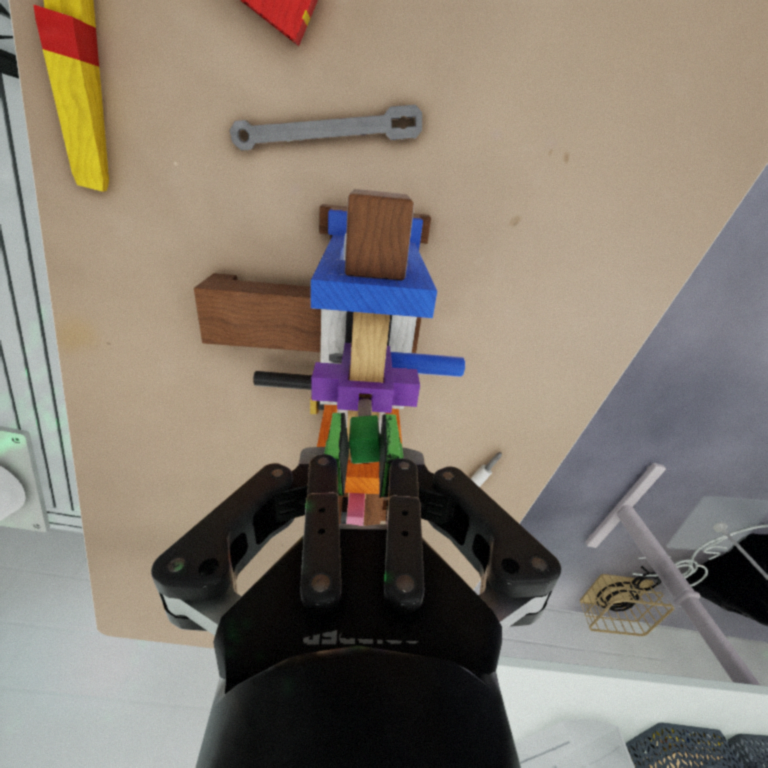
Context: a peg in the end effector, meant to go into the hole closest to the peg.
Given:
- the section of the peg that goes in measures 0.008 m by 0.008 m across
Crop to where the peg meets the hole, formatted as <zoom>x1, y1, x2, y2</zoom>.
<zoom>310, 350, 410, 450</zoom>
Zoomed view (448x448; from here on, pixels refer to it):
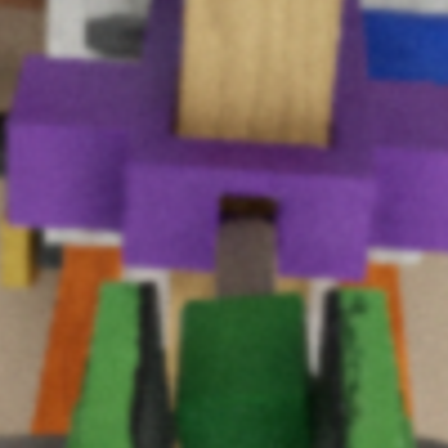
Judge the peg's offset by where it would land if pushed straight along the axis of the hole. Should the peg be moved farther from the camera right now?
Yes
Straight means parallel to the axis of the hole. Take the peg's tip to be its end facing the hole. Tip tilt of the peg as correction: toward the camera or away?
As correction, the tip should be tilted 3° toward the camera.
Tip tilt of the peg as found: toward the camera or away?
As found, the tip is tilted 3° away from the camera.
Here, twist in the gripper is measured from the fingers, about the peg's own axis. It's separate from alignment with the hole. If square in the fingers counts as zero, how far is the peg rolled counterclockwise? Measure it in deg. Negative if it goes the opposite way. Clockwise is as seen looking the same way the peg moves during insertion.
7
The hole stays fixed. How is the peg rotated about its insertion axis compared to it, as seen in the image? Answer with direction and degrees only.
counterclockwise 9 degrees
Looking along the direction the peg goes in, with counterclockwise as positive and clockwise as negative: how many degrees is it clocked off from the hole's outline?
9°
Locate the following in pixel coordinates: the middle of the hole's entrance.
[247, 224]
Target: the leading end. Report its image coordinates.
[246, 233]
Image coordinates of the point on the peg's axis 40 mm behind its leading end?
[247, 398]
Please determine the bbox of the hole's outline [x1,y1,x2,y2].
[213, 195, 282, 253]
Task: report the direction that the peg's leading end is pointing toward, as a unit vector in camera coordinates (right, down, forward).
[-0.05, -0.46, 0.89]
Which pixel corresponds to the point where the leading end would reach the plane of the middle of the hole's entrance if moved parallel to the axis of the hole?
[247, 212]
